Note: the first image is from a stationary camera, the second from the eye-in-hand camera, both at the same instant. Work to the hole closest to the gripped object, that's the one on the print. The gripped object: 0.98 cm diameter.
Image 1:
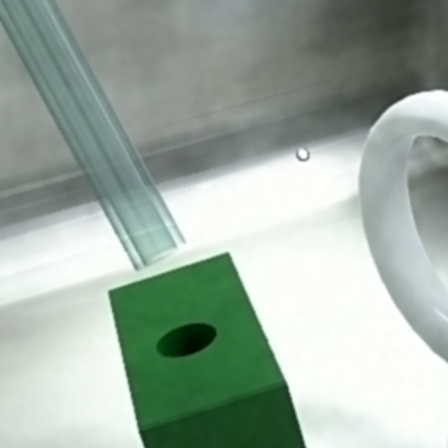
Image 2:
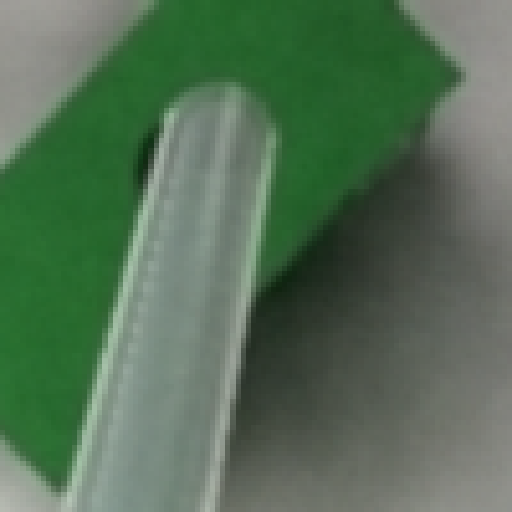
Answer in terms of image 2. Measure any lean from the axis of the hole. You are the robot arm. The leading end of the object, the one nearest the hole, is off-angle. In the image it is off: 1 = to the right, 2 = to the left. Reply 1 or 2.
1
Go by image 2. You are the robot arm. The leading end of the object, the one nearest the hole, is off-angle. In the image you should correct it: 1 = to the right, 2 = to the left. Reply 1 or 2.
2
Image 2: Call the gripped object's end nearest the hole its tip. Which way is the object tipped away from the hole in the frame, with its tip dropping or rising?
rising
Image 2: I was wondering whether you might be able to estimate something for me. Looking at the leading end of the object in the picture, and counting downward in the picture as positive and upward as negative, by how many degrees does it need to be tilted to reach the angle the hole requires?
+19°
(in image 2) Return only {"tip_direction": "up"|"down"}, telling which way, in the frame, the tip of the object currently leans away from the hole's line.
{"tip_direction": "up"}
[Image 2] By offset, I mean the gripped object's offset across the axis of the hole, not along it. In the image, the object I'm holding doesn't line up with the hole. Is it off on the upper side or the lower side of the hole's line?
upper
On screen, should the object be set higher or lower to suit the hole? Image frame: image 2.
lower
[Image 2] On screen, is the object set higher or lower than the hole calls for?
higher
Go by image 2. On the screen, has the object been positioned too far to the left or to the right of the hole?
It has been positioned too far to the right.
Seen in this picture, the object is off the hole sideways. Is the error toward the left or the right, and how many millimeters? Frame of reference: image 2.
Toward the right, 2 mm
